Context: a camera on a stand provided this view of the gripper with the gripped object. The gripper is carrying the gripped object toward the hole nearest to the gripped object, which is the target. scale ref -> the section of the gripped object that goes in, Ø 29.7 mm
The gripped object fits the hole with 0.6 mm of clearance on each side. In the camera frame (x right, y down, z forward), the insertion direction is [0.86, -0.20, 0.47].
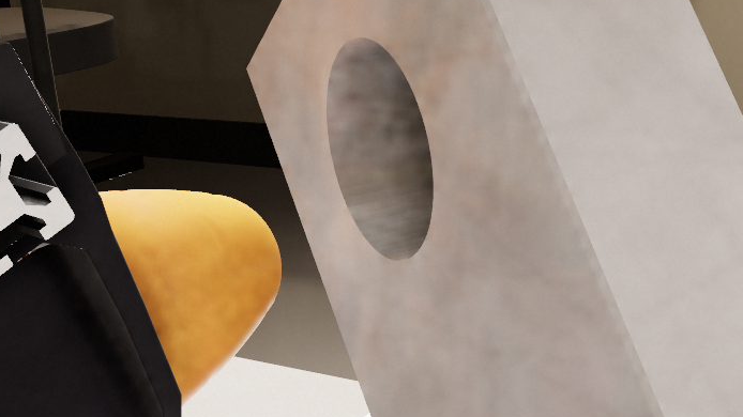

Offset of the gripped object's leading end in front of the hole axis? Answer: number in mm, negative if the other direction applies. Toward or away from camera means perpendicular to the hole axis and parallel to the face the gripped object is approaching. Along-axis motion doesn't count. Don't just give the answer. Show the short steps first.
Leading end at (265,242), hole at (376,150)
Gap along the axis ≈ 14.9 mm
Pushed straight in, it lands at (362,219)
Its miss has a component of 28.8 px away from the viewer
Scale that way ≈ 3.01 px/mm
Offset = 28.8 / 3.01 = 9.6 mm
So: -9.6
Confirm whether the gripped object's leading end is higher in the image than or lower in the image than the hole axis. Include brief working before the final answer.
Leading end at (265,242), hole at (376,150)
Gap along the axis ≈ 14.9 mm
Pushed straight in, it lands at (362,219)
Its miss has a component of 64.5 px toward the bottom of the picture
Scale that way ≈ 7.17 px/mm
Offset = 64.5 / 7.17 = 9.0 mm
So: lower
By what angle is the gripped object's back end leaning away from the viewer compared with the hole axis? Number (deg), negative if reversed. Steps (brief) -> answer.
Leading end at (265,242)
10 mm back along its center line: (204,269)
If it were straight, that would be at (196,258)
The difference has a component of 3.0 px toward the viewer
At about 2.26 px/mm, that's 3.0 / 2.26 = 1.3 mm
Its back end leans asin(1.3 / 10) = 7° that way, so its leading end points away from the viewer
So: -7
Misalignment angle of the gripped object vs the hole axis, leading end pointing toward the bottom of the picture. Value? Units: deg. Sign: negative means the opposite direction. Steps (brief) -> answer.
Leading end at (265,242)
10 mm back along its center line: (204,269)
If it were straight, that would be at (196,258)
The difference has a component of 12.0 px toward the bottom of the picture
At about 7.49 px/mm, that's 12.0 / 7.49 = 1.6 mm
Its back end leans asin(1.6 / 10) = 9° that way, so its leading end points toward the top of the picture
So: -9
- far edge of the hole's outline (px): (332,162)
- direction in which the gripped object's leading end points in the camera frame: [0.74, -0.34, 0.58]
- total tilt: 12 deg
